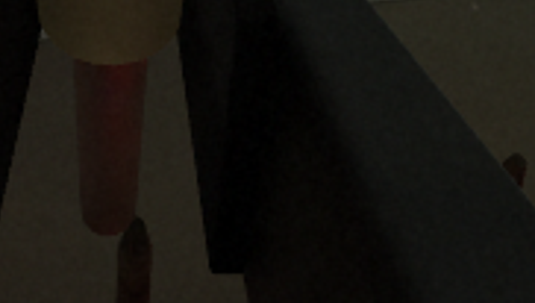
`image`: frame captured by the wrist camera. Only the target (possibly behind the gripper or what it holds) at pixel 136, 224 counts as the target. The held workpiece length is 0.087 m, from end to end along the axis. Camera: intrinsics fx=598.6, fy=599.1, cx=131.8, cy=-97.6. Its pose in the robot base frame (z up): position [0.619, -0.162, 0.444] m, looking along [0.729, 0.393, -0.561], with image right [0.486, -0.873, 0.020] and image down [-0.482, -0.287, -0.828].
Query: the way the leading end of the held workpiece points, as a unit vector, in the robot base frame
[0.07, 0.05, -1.00]
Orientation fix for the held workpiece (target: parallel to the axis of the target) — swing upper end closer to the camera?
no
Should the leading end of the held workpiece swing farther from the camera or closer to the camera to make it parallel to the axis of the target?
closer
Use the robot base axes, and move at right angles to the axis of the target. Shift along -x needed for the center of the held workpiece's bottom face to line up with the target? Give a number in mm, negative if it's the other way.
-6
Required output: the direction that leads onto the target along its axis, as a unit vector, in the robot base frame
[0.00, 0.00, -1.00]
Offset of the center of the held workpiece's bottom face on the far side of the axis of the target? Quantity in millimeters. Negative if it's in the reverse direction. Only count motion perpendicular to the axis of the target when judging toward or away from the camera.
-4
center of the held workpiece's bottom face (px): (108, 206)
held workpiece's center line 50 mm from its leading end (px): (110, 69)
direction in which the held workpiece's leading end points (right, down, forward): [-0.03, 0.77, 0.63]
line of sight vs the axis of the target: 28°
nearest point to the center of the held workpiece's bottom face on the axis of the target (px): (137, 190)
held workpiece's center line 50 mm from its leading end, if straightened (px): (107, 47)
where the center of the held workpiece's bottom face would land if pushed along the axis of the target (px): (108, 240)
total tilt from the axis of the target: 5°
